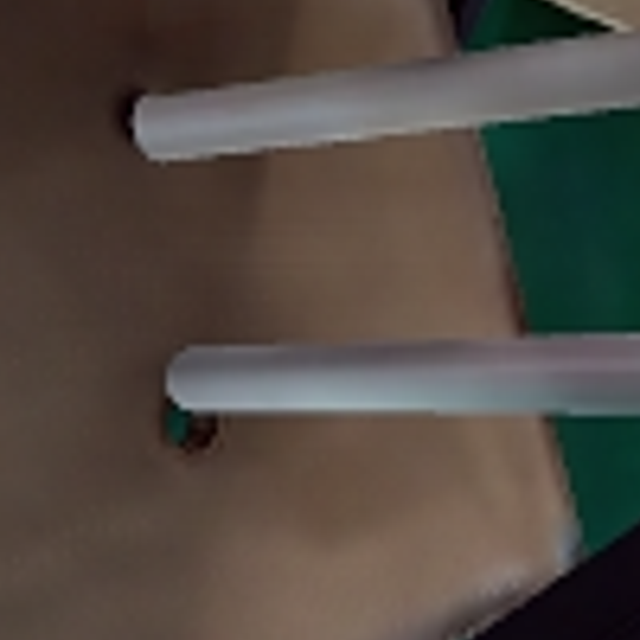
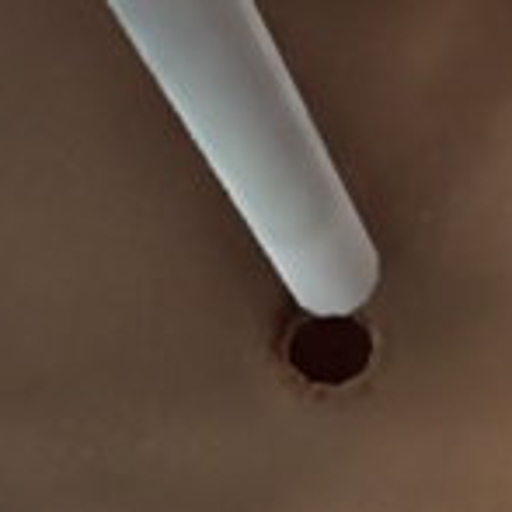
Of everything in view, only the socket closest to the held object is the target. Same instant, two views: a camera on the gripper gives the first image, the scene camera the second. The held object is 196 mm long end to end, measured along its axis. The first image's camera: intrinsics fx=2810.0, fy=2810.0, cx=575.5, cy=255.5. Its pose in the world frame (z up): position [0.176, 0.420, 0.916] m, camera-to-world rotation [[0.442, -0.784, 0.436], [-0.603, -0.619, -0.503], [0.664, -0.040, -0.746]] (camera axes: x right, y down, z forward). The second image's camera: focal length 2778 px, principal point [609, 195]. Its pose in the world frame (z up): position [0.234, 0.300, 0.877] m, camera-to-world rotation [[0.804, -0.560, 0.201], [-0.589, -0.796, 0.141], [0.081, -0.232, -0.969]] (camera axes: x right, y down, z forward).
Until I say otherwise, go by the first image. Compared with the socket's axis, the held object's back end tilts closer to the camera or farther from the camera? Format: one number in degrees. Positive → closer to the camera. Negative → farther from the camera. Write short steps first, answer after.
If it were straight, the held object would be seen about 34° from end-on
It's seen about 27° from end-on
Its back end leans 34 - 27 = 7° closer to the camera, so its leading end points farther from the camera
Answer: 7
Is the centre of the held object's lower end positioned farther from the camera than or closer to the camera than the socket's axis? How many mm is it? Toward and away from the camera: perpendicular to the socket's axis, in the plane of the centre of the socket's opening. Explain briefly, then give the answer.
Leading end at [189, 379], socket at [193, 422]
Gap along the axis ≈ 0.8 mm
Pushed straight in, it lands at [183, 379]
Its miss has a component of 9.4 px closer to the camera
Scale that way ≈ 11.04 px/mm
Offset = 9.4 / 11.04 = 0.9 mm
Answer: closer, 0.9 mm
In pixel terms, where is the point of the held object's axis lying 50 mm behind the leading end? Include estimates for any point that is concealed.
[561, 374]
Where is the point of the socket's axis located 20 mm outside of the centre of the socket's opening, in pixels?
[352, 423]
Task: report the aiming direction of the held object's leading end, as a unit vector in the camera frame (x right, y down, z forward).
[-0.57, 0.04, 0.82]
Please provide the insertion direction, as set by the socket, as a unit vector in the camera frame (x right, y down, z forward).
[-0.66, 0.04, 0.75]
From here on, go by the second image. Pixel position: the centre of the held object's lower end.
[334, 273]
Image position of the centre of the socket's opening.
[330, 341]
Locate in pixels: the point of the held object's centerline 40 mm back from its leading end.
[191, 17]
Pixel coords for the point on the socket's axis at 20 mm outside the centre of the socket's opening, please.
[322, 259]
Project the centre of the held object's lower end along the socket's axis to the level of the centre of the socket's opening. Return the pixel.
[334, 277]
